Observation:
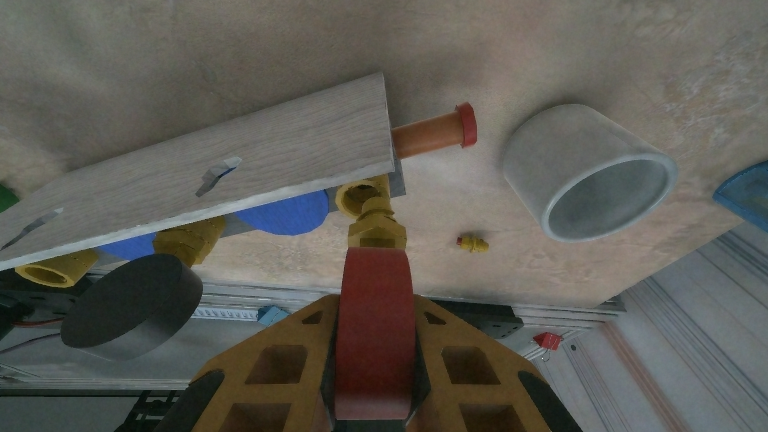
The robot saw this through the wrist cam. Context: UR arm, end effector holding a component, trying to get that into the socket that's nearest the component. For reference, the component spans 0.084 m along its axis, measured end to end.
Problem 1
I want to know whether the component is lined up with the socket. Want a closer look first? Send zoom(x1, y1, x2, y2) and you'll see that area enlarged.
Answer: zoom(280, 120, 440, 280)
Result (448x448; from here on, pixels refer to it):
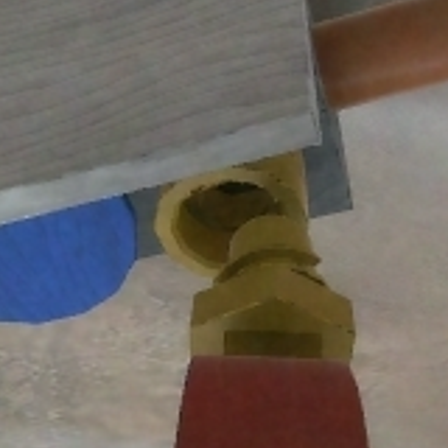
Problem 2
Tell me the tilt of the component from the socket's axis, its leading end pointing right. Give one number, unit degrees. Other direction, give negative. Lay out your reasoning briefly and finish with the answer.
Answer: Leading end at [271, 243]
30 mm back along its center line: [270, 369]
If it were straight, that would be at [274, 376]
The difference has a component of 3.6 px left
At about 6.69 px/mm, that's 3.6 / 6.69 = 0.5 mm
Its rear end leans asin(0.5 / 30) = 1° that way, so its leading end points right
Answer: +1
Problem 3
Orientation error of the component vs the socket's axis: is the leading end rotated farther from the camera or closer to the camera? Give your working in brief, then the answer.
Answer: If it were straight, the component would be seen about 42° from end-on
It's seen about 38° from end-on
Its rear end leans 42 - 38 = 4° closer to the camera, so its leading end points farther from the camera
Answer: Farther
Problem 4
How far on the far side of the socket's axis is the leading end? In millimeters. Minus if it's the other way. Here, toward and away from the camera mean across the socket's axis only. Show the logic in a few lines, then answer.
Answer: Leading end at [271, 243], socket at [231, 228]
Gap along the axis ≈ 7.9 mm
Pushed straight in, it lands at [270, 216]
Its miss has a component of 12.9 px closer to the camera
Scale that way ≈ 4.01 px/mm
Offset = 12.9 / 4.01 = 3.2 mm
Answer: -3.2
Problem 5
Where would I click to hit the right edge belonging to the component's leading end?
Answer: [311, 244]
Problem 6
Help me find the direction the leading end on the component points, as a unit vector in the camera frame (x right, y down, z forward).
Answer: [-0.02, -0.65, 0.76]
